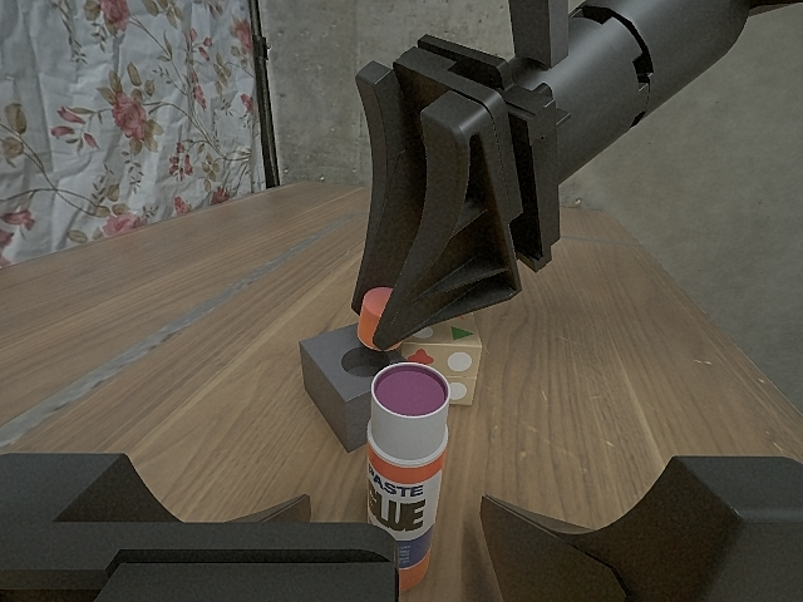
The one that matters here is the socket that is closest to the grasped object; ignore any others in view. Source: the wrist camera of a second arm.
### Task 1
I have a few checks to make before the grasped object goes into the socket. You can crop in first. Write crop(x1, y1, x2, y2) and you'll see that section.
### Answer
crop(310, 290, 440, 420)
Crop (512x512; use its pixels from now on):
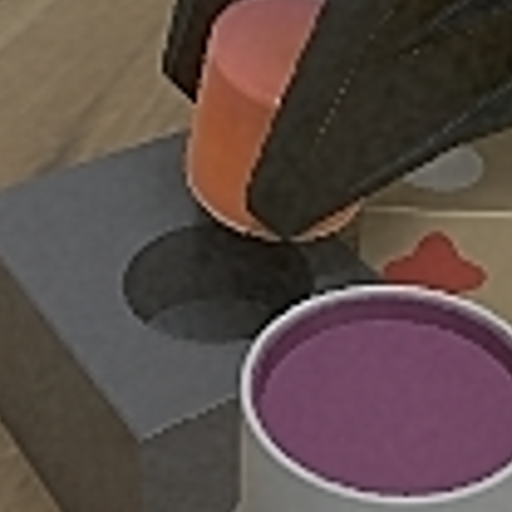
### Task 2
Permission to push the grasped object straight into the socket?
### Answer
No. Tilt the grasped object's back end 9° left and 11° farther from the camera, pivoting on its leading end. Move the grasped object 8.4 mm left and 7.0 mm closer to the camera. Then guide it straight in.
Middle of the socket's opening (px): (219, 279)
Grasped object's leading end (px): (275, 173)
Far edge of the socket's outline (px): (220, 222)
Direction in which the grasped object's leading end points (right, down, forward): [-0.21, 0.76, 0.61]
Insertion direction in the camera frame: [-0.04, 0.88, 0.48]
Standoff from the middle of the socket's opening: 14.4 mm
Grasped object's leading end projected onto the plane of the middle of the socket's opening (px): (274, 250)
